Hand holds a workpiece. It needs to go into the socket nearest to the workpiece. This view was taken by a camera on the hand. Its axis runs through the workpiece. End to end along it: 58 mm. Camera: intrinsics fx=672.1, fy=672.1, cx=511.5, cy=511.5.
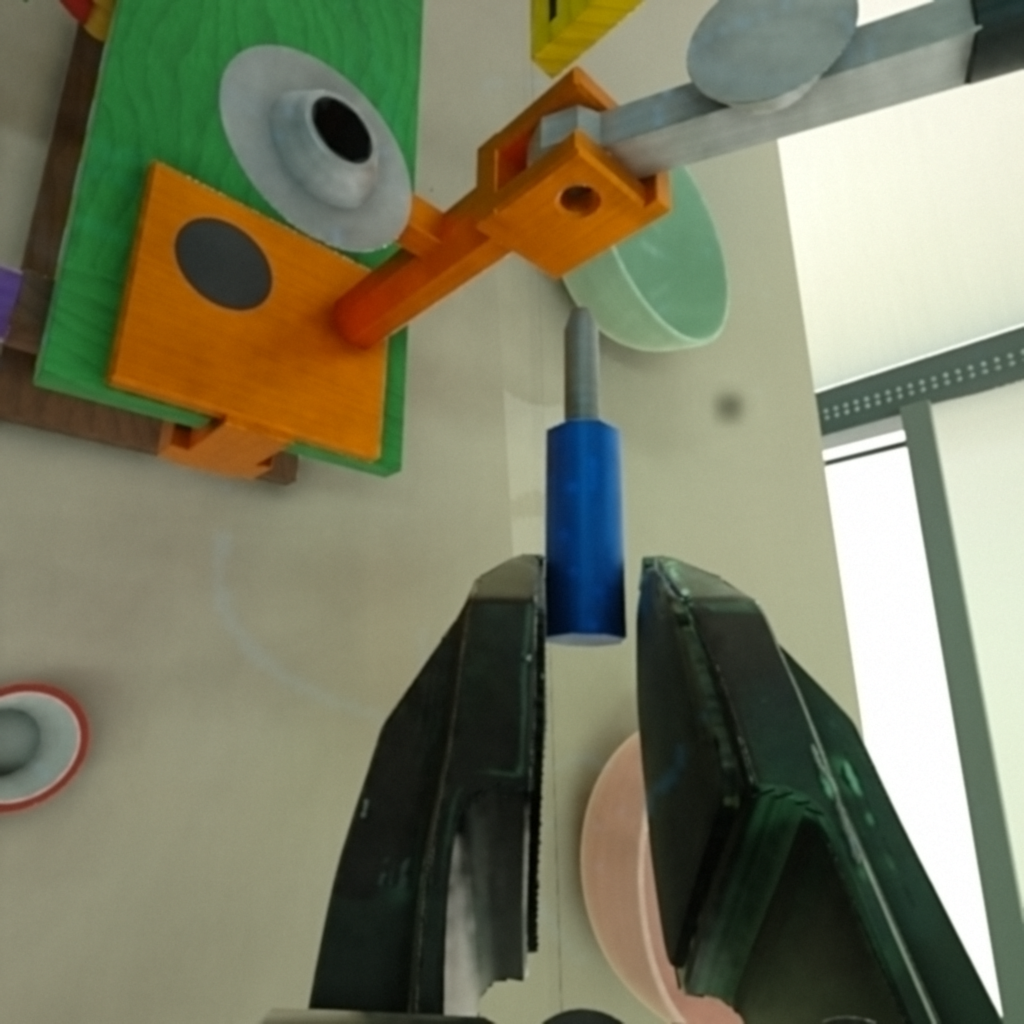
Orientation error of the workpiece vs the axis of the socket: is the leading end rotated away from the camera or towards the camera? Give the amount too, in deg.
4° away
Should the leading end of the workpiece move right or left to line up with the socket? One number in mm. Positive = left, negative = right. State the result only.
0
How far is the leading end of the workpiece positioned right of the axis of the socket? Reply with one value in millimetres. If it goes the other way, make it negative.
0
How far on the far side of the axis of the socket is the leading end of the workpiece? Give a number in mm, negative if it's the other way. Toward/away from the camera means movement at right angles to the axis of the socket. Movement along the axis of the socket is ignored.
5
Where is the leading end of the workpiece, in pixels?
(580, 311)
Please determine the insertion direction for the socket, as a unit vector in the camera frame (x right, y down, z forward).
[0.01, -0.96, 0.27]
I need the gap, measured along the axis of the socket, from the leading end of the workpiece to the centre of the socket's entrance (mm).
19
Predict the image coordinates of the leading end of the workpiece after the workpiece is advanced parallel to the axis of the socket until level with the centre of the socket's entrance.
(579, 222)
